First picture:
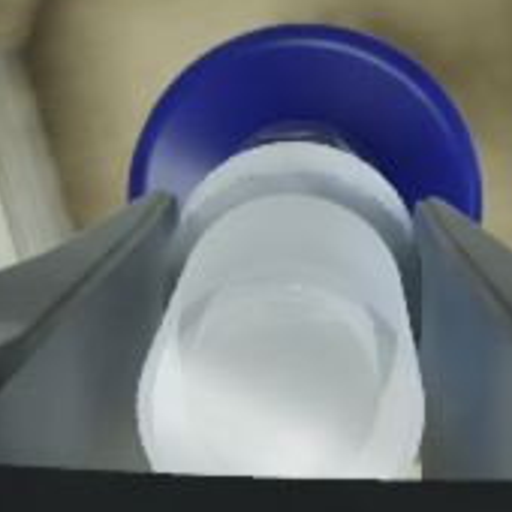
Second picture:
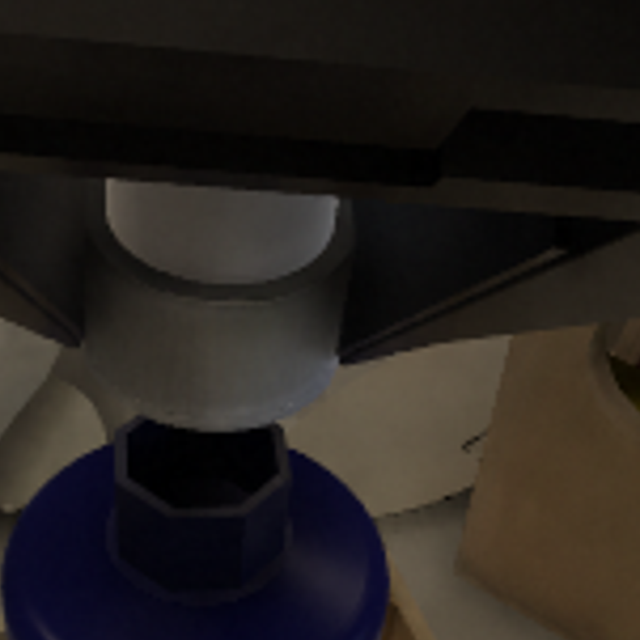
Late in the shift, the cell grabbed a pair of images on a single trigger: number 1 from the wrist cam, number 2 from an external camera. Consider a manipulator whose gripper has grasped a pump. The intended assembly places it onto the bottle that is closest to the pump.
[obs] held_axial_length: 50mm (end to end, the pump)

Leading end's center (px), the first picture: (294, 265)
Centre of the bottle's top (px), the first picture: (297, 219)
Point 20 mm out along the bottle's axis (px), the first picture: (290, 239)
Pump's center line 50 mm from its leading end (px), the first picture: (279, 417)
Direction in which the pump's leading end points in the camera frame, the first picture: [0.04, -0.15, 0.99]
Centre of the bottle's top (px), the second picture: (201, 453)
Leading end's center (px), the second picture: (211, 336)
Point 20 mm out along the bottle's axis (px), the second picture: (206, 319)
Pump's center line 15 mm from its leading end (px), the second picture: (220, 224)
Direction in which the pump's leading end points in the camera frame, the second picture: [-0.11, 0.67, 0.73]
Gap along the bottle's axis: 20.0 mm
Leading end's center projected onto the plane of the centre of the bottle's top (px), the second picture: (206, 470)
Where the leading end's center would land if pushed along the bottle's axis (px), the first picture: (301, 242)
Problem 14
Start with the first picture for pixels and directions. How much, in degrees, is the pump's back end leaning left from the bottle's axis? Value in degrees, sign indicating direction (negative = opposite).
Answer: -1
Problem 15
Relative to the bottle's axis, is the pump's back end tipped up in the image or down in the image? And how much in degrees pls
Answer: Down, 5°
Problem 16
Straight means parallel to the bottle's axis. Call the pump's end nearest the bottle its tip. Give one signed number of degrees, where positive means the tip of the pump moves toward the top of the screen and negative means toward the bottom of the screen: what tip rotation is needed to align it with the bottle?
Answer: -5
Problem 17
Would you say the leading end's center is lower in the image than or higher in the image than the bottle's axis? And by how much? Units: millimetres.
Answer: Lower, 2.9 mm
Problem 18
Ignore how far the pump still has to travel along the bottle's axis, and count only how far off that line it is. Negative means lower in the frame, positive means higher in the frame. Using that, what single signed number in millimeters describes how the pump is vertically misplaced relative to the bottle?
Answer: -2.9 mm
